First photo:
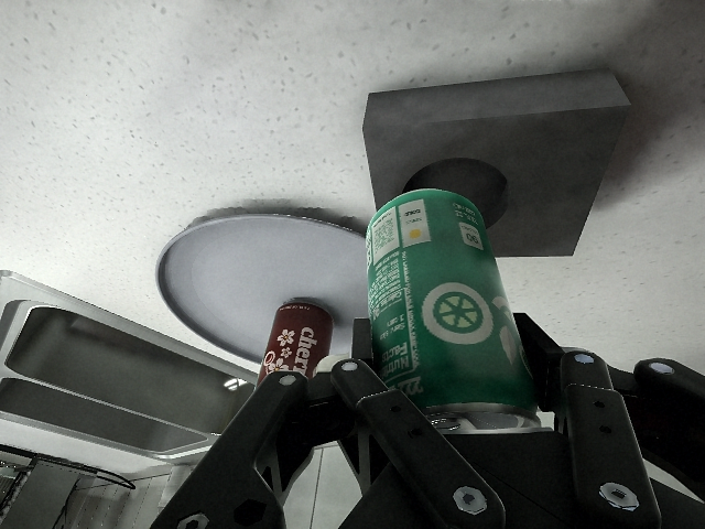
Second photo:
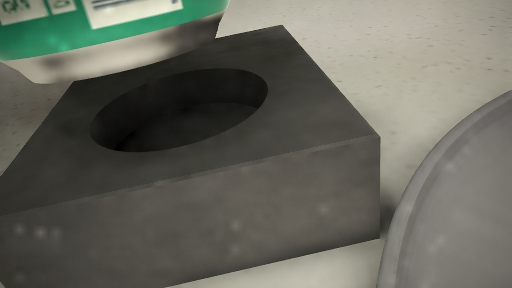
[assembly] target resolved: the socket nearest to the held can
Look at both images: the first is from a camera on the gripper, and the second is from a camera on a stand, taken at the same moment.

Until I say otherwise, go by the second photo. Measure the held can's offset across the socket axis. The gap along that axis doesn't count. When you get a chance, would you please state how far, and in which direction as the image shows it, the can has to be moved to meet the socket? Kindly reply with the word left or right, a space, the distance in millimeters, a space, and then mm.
right 10 mm
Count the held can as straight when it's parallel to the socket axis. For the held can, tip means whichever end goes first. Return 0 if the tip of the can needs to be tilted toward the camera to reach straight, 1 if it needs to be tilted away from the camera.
1
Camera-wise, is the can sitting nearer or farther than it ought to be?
nearer
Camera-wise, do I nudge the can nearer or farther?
farther
